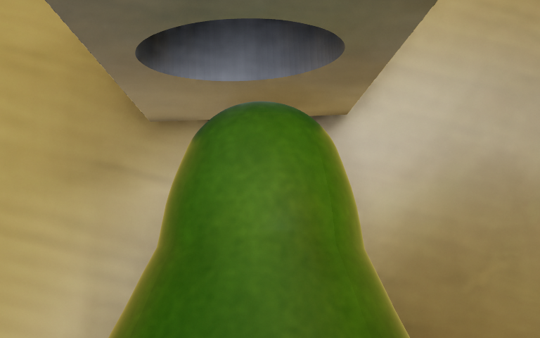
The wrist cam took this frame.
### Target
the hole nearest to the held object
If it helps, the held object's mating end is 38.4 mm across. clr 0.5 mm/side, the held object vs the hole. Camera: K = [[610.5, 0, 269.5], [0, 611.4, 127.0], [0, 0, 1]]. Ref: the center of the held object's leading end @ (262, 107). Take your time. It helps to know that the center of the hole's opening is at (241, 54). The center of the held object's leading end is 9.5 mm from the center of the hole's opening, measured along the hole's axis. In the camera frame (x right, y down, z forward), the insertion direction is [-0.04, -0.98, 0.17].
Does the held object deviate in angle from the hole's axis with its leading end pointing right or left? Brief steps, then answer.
Leading end at (262, 107)
30 mm back along its center line: (260, 265)
If it were straight, that would be at (268, 265)
The difference has a component of 8.6 px left
At about 5.43 px/mm, that's 8.6 / 5.43 = 1.6 mm
Its back end leans asin(1.6 / 30) = 3° that way, so its leading end points right
Final answer: right
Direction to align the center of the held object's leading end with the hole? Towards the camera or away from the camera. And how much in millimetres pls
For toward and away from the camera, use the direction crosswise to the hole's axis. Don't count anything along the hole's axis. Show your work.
Leading end at (262, 107), hole at (241, 54)
Gap along the axis ≈ 9.5 mm
Pushed straight in, it lands at (260, 60)
Its miss has a component of 6.0 px away from the camera
Scale that way ≈ 1.49 px/mm
Offset = 6.0 / 1.49 = 4.0 mm
Final answer: towards, 4.0 mm
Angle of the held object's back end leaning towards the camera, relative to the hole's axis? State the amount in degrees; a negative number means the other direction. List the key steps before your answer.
If it were straight, the held object would be seen about 78° from end-on
It's seen about 73° from end-on
Its back end leans 78 - 73 = 5° towards the camera, so its leading end points away from the camera
Final answer: 5
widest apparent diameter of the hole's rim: 209 px
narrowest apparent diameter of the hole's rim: 62 px
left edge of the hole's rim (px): (136, 58)
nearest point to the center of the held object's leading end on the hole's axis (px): (242, 103)
